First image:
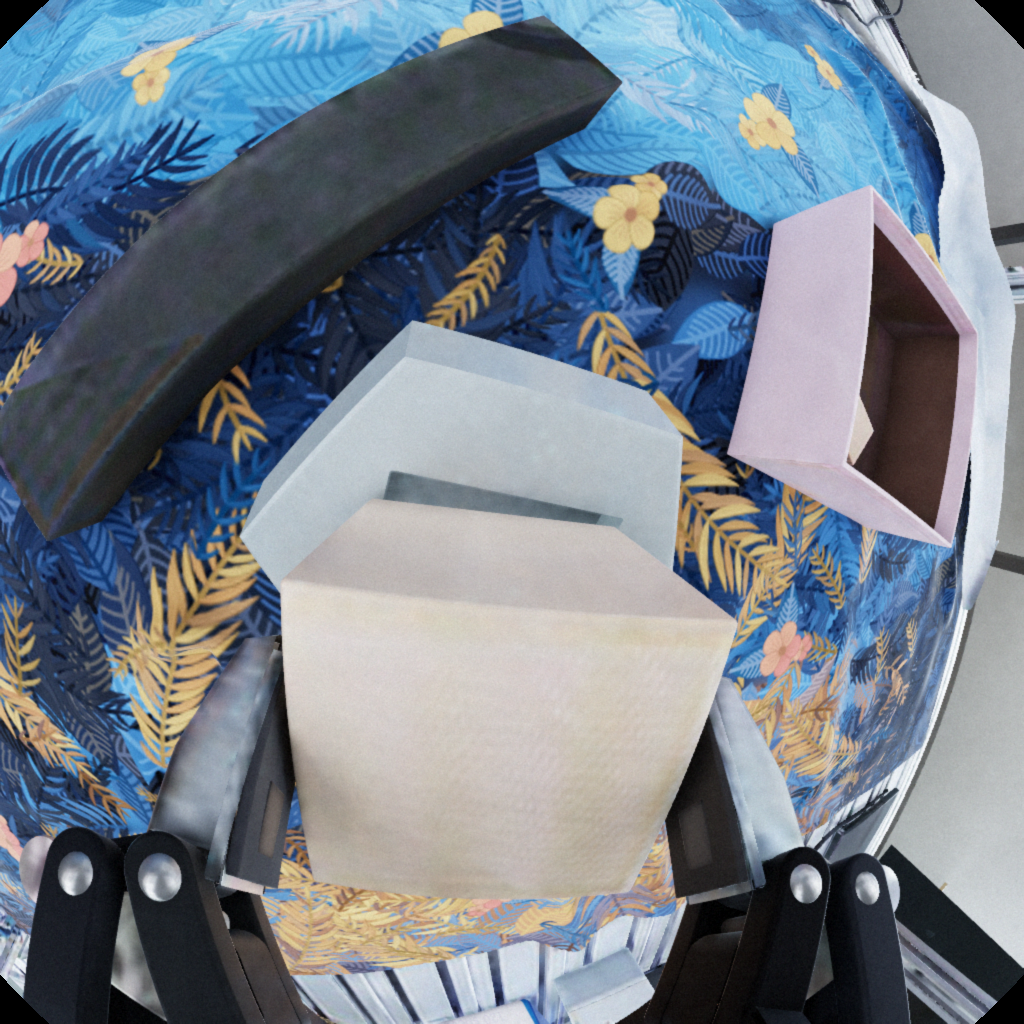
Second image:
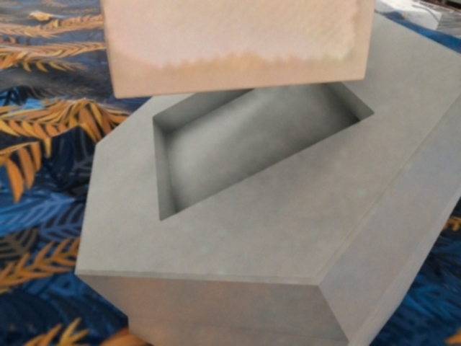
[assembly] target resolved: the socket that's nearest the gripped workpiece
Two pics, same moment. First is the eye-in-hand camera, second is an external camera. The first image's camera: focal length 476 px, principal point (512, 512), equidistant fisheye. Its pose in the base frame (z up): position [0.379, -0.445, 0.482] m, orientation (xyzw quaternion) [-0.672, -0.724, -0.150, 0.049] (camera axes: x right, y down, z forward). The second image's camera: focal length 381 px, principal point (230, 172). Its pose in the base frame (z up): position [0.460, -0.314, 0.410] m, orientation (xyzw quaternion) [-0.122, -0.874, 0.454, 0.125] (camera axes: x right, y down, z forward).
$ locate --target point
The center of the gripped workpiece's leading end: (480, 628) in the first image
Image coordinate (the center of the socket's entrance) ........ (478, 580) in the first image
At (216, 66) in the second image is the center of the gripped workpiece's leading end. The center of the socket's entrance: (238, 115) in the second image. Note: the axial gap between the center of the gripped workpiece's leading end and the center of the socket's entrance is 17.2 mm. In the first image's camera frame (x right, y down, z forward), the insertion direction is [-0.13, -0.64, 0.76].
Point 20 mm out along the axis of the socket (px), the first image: (484, 640)
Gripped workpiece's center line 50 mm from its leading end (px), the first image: (491, 759)
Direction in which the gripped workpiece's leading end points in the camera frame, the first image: [-0.10, -0.19, 0.98]
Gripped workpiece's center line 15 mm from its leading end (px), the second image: (215, 11)
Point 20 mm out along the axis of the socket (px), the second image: (210, 61)
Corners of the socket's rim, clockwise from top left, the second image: (152, 116), (294, 39), (375, 113), (159, 222)
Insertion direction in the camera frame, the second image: [0.42, 0.68, 0.60]
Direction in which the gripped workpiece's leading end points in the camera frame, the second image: [0.00, 0.90, 0.43]
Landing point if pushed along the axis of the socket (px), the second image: (240, 112)
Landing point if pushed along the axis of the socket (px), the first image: (475, 578)
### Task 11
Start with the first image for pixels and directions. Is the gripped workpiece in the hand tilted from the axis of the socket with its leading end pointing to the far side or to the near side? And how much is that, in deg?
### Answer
Far side, 29 degrees
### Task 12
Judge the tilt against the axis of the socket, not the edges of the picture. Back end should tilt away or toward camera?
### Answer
away
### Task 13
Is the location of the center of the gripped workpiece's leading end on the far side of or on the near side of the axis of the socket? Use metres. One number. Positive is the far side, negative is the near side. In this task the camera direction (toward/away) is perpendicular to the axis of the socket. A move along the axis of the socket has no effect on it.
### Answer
-0.0011
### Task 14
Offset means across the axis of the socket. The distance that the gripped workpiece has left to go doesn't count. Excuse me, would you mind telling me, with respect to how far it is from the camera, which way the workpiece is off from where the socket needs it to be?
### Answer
Too near the camera
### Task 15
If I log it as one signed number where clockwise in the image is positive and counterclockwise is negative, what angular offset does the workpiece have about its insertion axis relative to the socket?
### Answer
-9°
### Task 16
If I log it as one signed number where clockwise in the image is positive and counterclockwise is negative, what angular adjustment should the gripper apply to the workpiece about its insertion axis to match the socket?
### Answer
9°
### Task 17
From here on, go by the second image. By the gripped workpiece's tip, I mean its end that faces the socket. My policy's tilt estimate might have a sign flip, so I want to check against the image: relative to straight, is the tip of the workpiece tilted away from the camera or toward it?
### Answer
The tip is tilted toward the camera.
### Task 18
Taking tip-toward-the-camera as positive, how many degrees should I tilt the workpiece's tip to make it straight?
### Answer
-11 degrees
